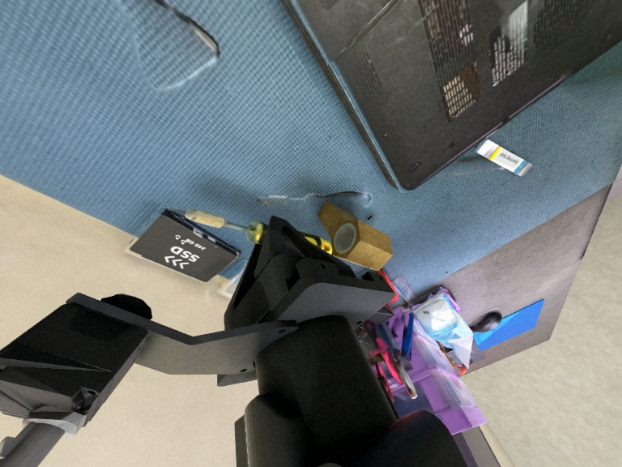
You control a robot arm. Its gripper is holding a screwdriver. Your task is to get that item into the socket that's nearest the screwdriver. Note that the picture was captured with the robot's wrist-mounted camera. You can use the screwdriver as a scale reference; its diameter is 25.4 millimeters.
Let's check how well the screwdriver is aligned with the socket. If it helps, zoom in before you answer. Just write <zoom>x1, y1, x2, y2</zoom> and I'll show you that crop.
<zoom>250, 170, 370, 290</zoom>
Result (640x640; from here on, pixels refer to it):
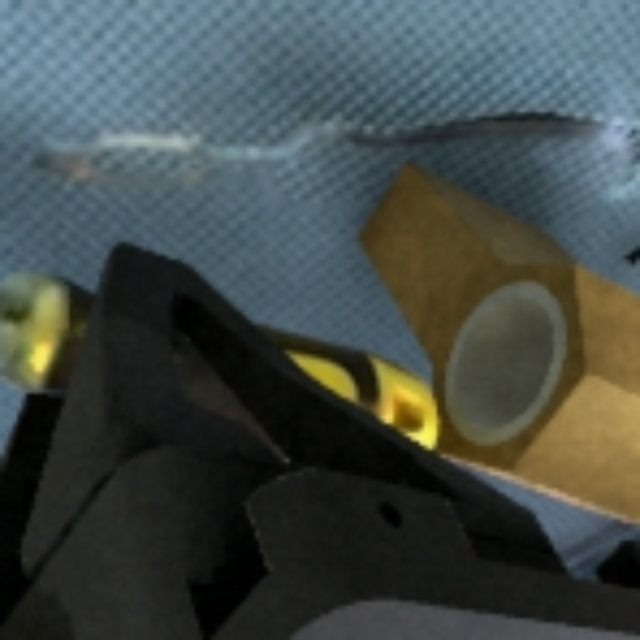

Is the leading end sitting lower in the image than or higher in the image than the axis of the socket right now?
Lower

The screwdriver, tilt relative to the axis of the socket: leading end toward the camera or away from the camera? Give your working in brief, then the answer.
If it were straight, the screwdriver would be seen about 54° from end-on
It's seen about 48° from end-on
Its back end leans 54 - 48 = 6° toward the camera, so its leading end points away from the camera
So: Away

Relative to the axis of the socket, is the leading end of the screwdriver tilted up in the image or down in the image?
Up

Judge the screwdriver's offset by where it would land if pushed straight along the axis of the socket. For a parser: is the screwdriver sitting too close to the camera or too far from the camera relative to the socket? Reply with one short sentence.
It is too far from the camera.

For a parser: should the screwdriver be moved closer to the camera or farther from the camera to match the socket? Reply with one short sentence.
It should be moved closer to the camera.
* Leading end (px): [417, 430]
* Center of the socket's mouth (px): [502, 361]
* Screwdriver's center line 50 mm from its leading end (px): [206, 377]
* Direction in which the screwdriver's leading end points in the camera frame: [0.78, 0.23, 0.58]
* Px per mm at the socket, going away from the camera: 3.3
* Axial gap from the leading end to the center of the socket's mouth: 2.8 mm
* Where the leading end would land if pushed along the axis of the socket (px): [428, 434]
